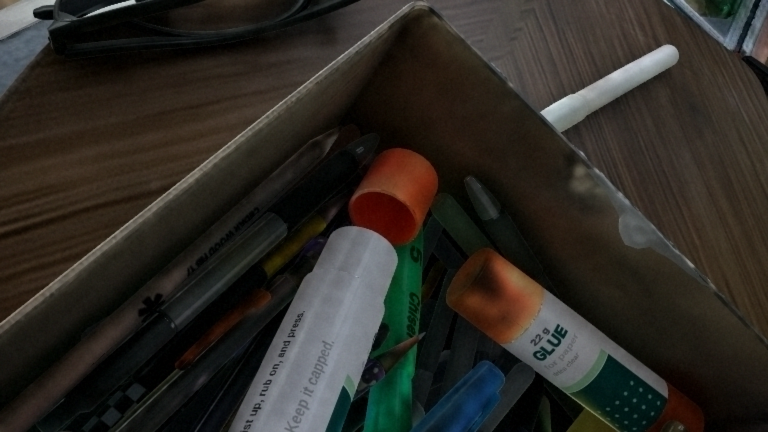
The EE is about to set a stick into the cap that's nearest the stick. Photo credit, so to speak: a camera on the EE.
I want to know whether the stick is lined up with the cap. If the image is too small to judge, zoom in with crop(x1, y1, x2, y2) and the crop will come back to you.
crop(130, 52, 510, 432)
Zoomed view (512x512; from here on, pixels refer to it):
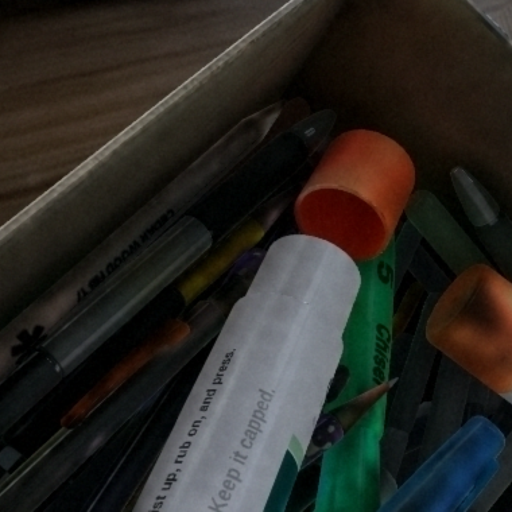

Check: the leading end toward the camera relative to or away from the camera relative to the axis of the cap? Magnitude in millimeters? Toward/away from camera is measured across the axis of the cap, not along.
toward, 5 mm

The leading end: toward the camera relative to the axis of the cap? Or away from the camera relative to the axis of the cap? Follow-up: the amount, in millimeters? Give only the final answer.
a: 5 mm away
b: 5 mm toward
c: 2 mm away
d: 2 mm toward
b

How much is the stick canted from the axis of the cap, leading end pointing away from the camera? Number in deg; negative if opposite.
-1

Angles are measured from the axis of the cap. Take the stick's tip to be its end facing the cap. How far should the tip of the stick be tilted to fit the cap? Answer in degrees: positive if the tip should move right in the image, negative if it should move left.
+4°

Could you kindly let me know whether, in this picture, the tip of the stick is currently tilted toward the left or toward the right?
The tip is tilted toward the left.
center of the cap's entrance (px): x=340, y=224
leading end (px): x=313, y=270
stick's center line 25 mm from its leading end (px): x=277, y=352
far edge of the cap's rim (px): x=326, y=251
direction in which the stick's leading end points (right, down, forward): [0.29, -0.68, 0.67]
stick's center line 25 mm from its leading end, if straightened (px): x=271, y=348
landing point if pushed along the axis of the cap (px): x=345, y=210
